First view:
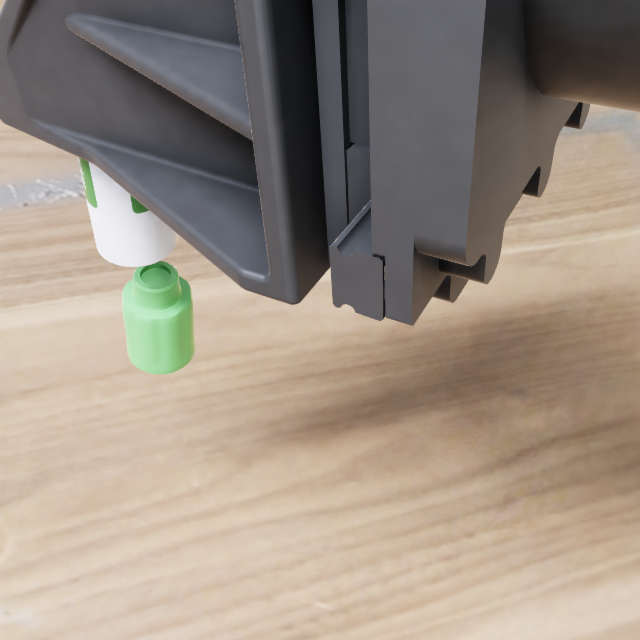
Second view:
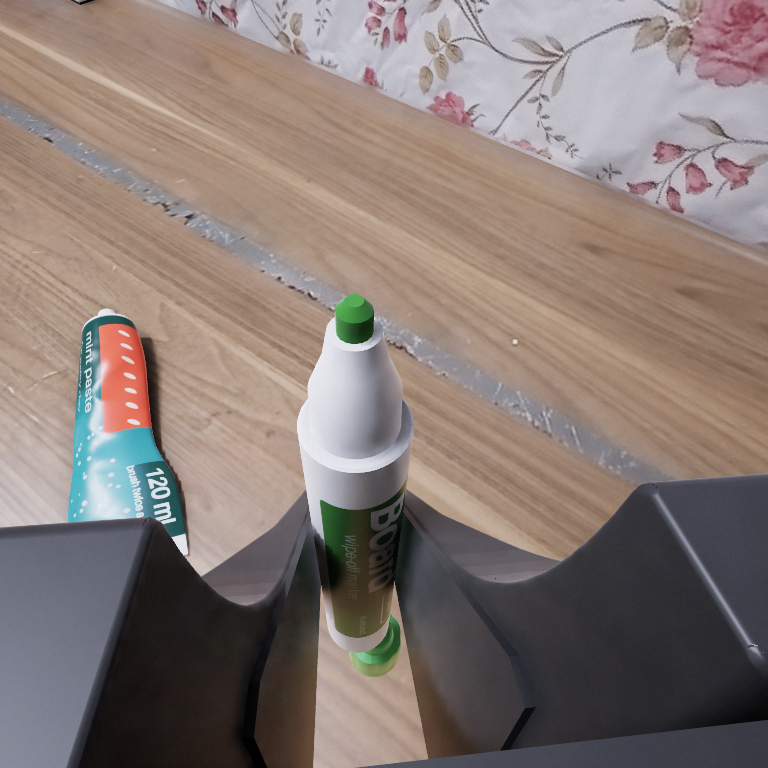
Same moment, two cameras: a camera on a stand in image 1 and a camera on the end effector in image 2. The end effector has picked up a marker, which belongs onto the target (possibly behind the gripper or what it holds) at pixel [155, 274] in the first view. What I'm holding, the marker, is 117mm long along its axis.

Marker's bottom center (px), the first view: [137, 242]
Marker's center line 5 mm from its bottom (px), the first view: [134, 224]
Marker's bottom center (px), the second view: [358, 620]
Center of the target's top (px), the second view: [374, 630]
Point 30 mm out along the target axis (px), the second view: [375, 603]
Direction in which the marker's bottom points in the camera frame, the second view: [-0.03, 0.65, 0.76]
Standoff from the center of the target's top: 13.7 mm
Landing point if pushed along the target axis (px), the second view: [359, 631]
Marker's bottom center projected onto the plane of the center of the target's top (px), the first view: [142, 286]
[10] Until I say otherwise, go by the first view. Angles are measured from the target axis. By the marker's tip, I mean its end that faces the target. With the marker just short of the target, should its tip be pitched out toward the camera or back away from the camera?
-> Back away from the camera
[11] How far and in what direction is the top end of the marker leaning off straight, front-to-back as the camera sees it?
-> 3.8° away from the camera
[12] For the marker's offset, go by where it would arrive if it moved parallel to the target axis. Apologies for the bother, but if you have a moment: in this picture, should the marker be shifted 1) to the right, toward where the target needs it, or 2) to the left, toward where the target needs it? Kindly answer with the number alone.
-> 1
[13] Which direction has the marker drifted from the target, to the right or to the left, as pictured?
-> It has drifted to the left.
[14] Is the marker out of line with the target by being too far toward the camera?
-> Yes
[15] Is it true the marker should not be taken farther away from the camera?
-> No
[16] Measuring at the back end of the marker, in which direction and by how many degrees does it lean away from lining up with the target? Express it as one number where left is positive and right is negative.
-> +2.6°
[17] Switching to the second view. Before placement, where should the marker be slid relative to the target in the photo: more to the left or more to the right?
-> It should be slid more to the right.
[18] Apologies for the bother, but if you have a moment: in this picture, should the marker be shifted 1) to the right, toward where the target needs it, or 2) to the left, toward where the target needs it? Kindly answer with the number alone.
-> 1
